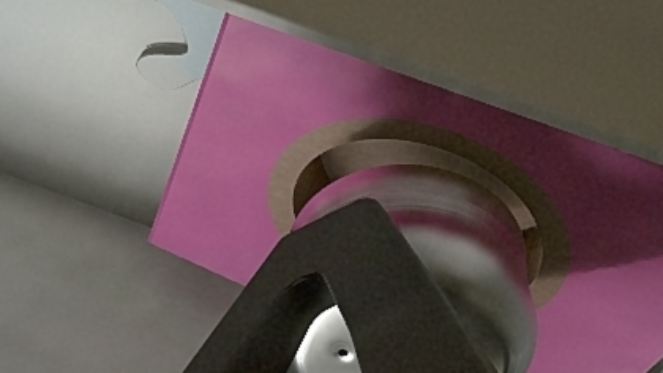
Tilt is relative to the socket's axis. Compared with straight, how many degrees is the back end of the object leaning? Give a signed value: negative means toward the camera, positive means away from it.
-14°

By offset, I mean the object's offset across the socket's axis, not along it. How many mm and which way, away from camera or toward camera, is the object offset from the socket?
2 mm toward the camera.

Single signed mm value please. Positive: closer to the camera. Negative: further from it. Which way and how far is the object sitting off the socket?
2

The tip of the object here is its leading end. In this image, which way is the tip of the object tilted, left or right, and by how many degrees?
Left, 12 degrees

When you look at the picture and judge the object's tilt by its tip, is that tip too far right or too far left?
The tip is too far left.
